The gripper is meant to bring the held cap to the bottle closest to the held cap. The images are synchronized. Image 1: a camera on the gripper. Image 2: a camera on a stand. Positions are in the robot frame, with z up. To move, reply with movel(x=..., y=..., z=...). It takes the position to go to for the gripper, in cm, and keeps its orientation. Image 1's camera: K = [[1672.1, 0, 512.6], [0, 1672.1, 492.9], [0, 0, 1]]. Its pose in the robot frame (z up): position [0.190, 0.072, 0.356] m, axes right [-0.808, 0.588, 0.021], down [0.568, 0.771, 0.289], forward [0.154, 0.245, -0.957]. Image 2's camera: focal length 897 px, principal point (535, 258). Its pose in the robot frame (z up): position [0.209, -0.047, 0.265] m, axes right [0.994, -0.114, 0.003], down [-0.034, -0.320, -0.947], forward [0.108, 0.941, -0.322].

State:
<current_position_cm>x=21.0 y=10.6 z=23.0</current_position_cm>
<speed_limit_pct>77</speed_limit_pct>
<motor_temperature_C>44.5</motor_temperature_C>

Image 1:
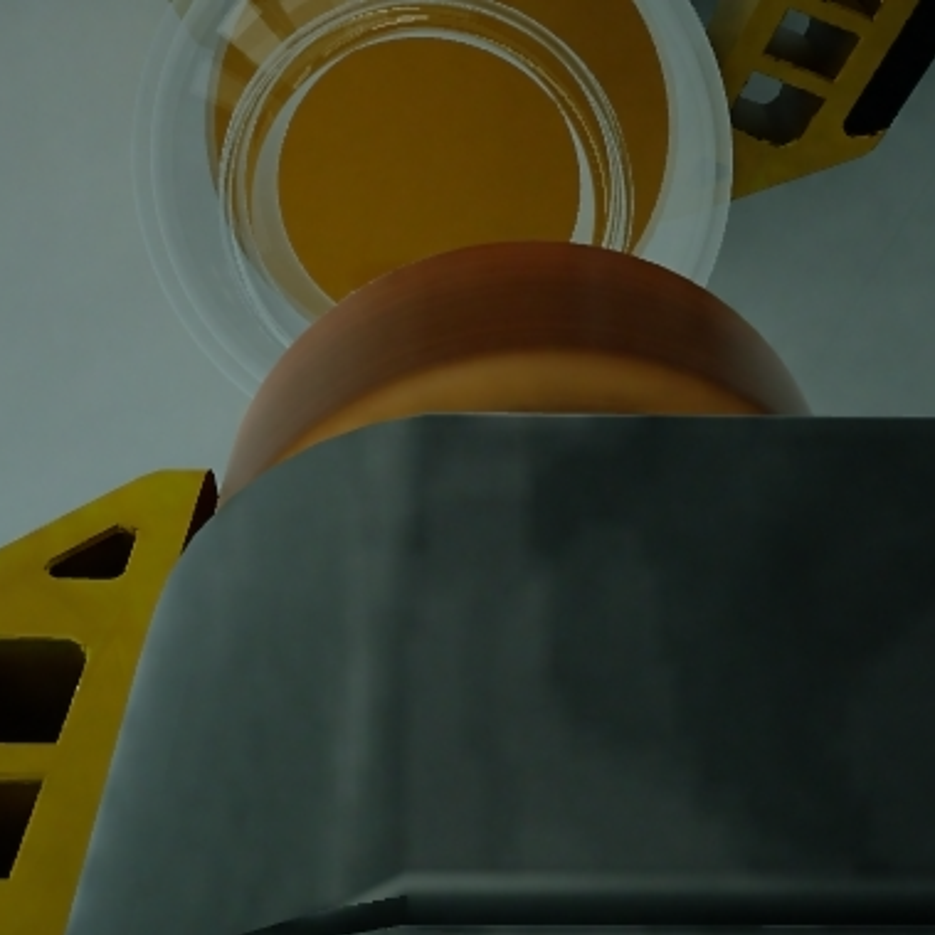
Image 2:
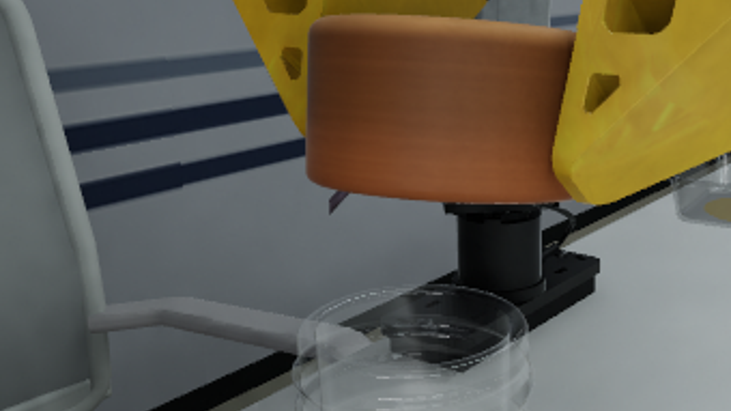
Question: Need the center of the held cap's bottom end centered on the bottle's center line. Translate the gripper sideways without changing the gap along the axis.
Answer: movel(x=20.3, y=8.2, z=23.0)
